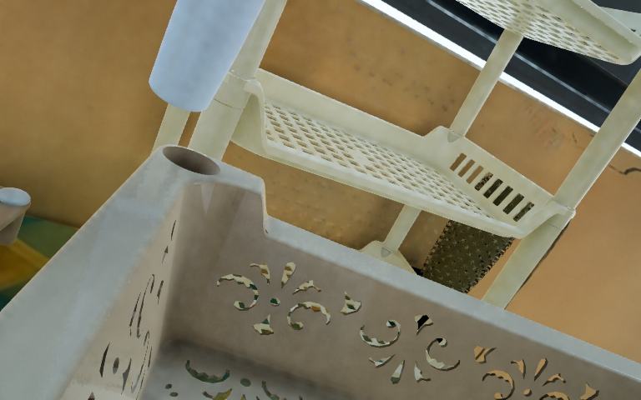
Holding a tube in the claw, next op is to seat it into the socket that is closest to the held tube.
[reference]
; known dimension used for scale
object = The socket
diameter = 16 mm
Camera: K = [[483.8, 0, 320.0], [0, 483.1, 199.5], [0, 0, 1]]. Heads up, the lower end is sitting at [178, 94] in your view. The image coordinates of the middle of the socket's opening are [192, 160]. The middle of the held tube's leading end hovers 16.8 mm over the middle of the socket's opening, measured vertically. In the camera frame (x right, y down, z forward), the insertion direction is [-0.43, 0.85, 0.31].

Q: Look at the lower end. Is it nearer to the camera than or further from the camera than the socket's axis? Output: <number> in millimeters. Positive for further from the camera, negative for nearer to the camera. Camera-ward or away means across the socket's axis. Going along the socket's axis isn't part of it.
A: -4.5
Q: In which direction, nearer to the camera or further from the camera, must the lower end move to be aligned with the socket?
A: further
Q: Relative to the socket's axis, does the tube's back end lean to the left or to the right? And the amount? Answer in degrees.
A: 4° right
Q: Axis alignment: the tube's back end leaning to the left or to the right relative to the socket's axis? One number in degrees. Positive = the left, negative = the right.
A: -4
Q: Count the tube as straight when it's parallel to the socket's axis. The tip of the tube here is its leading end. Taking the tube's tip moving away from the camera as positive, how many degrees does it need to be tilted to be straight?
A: -10°
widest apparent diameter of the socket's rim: 62 px
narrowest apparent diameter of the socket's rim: 20 px
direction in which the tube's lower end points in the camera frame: [-0.51, 0.74, 0.44]
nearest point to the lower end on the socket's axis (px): [214, 105]
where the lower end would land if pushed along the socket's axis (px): [156, 153]
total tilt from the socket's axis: 11°
